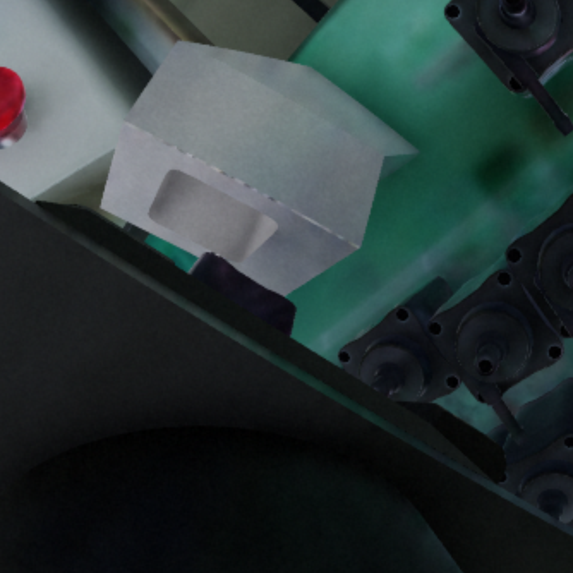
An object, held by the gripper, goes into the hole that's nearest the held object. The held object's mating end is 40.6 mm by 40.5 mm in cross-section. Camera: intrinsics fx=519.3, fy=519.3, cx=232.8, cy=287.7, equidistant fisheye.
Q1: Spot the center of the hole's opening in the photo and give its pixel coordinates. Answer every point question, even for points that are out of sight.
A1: (208, 220)
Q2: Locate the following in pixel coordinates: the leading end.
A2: (229, 309)
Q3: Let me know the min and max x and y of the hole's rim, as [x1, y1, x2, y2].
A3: [145, 164, 283, 265]
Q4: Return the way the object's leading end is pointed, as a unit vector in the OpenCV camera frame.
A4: [0.29, -0.60, 0.75]
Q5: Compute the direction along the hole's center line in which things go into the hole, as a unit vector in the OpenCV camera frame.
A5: [0.34, -0.85, 0.40]
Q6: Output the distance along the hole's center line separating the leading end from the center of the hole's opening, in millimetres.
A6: 30 mm
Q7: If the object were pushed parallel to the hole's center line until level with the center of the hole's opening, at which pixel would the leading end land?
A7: (256, 240)
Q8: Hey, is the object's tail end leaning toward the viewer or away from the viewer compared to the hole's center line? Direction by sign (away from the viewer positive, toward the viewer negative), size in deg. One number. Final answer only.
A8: -25
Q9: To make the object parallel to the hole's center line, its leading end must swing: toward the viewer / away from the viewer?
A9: Toward
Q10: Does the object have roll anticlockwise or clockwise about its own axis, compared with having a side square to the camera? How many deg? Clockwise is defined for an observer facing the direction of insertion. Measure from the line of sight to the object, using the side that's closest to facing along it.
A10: Clockwise, 9°
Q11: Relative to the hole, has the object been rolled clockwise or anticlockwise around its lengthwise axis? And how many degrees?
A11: Anticlockwise, 1°
